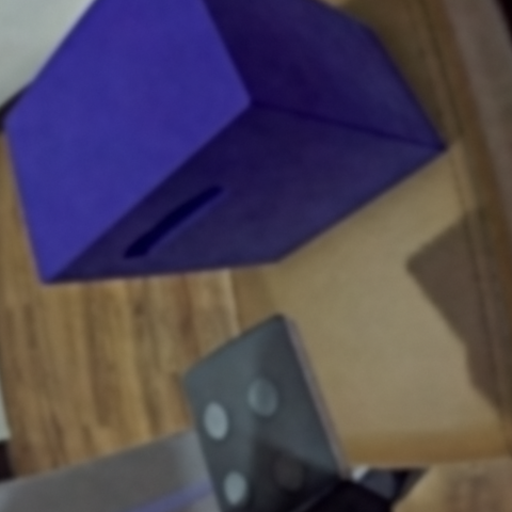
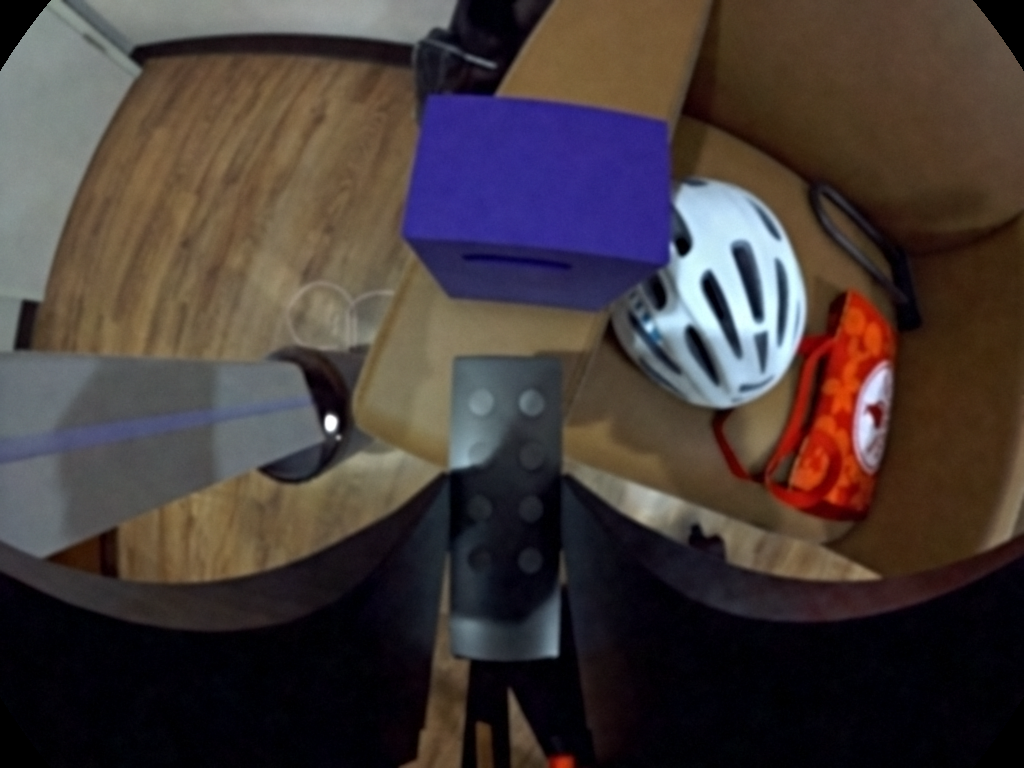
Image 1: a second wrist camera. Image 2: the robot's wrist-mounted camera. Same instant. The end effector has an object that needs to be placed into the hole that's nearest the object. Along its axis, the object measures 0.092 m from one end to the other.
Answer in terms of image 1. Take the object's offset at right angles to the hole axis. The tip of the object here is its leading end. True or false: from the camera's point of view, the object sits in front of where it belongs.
False
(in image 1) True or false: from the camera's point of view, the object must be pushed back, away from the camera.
False
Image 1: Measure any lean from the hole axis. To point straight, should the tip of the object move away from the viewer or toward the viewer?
toward
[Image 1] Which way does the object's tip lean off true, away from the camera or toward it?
Away
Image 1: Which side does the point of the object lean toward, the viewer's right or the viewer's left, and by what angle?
The viewer's right, 4.7°
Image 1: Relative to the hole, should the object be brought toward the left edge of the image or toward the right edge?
It should be brought toward the left edge.
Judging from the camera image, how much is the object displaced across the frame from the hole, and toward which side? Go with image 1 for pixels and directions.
3 mm toward the right
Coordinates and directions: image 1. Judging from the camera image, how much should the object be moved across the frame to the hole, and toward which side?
3 mm toward the left
